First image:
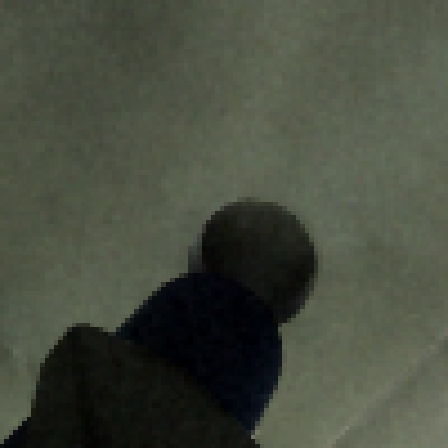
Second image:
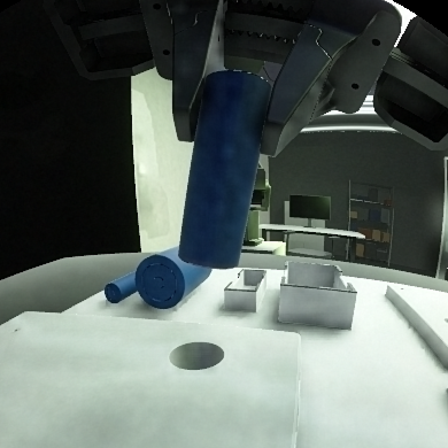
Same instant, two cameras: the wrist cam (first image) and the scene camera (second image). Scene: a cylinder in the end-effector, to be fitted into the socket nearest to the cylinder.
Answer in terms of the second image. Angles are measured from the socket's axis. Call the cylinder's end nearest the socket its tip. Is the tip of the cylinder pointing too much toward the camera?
No
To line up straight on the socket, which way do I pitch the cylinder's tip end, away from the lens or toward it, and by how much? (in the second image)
Toward the lens, 5°
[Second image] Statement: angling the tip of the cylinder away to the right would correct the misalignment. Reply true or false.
true
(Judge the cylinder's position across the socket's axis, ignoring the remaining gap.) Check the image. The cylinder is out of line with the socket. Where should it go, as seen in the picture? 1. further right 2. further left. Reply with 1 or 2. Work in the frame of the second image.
2
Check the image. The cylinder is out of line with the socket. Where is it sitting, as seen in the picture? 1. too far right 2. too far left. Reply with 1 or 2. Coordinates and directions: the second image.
1
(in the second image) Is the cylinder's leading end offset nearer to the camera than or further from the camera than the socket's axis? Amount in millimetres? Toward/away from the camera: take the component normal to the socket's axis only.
0.4 mm nearer
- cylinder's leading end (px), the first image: [208, 347]
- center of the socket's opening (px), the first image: [252, 264]
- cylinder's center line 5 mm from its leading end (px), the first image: [195, 366]
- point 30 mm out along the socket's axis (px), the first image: [232, 310]
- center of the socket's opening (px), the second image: [196, 354]
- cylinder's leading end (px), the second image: [208, 260]
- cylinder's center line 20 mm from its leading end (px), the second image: [220, 185]
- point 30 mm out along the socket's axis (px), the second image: [189, 255]
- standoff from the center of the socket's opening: 28.4 mm
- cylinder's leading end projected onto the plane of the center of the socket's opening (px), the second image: [212, 354]
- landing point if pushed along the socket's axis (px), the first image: [232, 296]
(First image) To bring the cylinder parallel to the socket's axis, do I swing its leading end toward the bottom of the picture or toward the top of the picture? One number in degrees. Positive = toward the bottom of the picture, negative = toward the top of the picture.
8
